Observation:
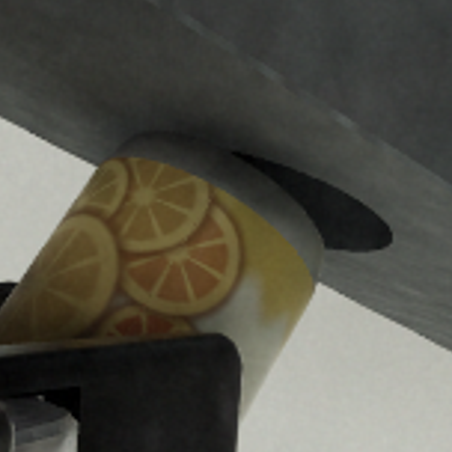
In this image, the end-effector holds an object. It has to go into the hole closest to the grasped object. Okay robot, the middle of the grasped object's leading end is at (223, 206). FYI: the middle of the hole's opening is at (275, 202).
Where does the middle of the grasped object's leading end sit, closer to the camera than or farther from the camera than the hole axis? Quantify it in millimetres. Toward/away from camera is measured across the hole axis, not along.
3.5 mm closer
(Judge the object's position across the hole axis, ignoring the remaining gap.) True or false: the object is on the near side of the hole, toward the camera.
True
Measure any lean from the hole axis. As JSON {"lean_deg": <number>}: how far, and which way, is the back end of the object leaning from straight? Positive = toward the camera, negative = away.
{"lean_deg": 10}
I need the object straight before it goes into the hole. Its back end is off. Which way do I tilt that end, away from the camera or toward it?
Away from the camera.
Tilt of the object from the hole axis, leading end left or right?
right
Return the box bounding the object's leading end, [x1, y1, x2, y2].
[121, 126, 328, 276]
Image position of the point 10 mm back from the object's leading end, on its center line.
(180, 276)
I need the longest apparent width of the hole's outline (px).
246
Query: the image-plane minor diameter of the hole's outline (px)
69
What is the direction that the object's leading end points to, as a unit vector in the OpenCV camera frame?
[0.43, -0.81, 0.41]
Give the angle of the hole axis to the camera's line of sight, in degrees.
74
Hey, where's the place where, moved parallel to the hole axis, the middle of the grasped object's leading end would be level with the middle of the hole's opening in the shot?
(233, 178)
